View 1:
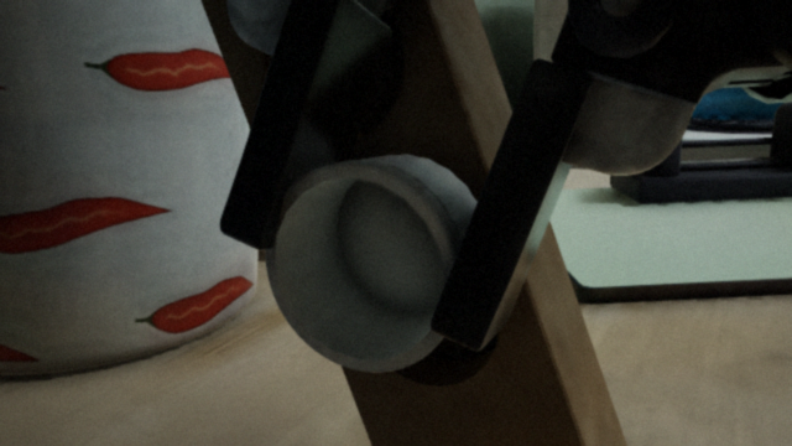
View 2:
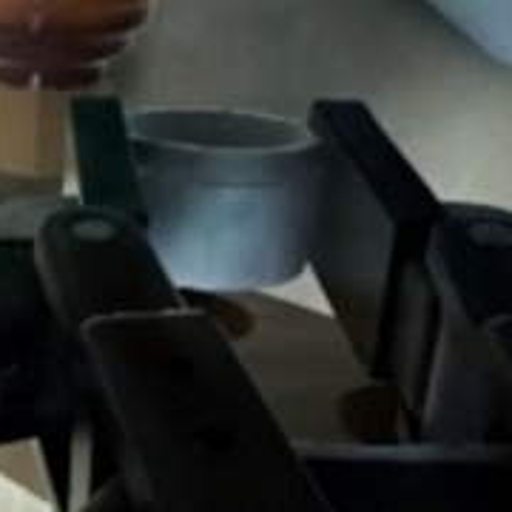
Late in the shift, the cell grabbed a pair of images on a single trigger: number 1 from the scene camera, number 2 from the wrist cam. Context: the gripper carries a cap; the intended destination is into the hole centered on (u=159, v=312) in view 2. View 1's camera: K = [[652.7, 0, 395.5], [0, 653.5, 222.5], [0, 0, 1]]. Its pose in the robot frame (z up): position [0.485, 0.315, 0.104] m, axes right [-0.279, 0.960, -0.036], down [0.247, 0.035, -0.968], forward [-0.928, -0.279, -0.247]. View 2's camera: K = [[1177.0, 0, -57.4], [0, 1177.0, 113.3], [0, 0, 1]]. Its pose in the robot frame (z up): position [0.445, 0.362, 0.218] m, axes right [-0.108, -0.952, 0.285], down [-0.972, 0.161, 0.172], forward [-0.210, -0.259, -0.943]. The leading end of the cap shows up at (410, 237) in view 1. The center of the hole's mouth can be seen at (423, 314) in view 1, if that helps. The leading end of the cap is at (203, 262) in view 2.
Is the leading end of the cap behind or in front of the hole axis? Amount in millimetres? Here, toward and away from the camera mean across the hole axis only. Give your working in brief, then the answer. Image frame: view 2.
View 2: leading end at (203, 262), hole at (159, 312)
View 1: leading end at (410, 237), hole at (423, 314)
Let g be the gap along the axis, d the offset away from view 2's camera, and s the offset to the right in view 2
s ≈ 6.0 mm
In view 2 it looks 7.6 mm out along the axis: 0.95 g + 0.32 d - 0.01 s = 7.6
In view 1 it looks -7.0 mm out along the axis: 0.52 g + 0.83 d + 0.21 s = -7.0
Solving: g = 14.5 mm, d = -19.0 mm
Answer: in front, 19.0 mm
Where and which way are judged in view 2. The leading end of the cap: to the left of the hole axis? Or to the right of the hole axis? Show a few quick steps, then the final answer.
Leading end at (203, 262), hole at (159, 312)
Gap along the axis ≈ 14.5 mm
Pushed straight in, it lands at (196, 359)
Its miss has a component of 40.3 px to the right
Scale that way ≈ 6.7 px/mm
Offset = 40.3 / 6.7 = 6.0 mm
Answer: right
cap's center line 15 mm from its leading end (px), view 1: (370, 262)
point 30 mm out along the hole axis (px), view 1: (349, 385)
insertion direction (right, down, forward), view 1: [0.42, -0.24, 0.88]
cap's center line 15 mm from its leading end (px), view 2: (210, 159)
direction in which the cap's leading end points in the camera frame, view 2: [-0.02, 0.98, 0.19]
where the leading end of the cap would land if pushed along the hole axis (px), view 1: (441, 217)
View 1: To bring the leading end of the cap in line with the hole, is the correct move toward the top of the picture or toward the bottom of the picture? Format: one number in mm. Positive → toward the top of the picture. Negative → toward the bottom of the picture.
-19.8
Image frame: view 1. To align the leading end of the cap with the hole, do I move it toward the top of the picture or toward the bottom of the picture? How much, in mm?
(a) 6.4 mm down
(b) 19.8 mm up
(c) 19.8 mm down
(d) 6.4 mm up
c
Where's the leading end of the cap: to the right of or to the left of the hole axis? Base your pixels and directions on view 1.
right
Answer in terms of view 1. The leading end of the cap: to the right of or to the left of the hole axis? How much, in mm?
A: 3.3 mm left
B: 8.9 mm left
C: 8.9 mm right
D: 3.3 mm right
D
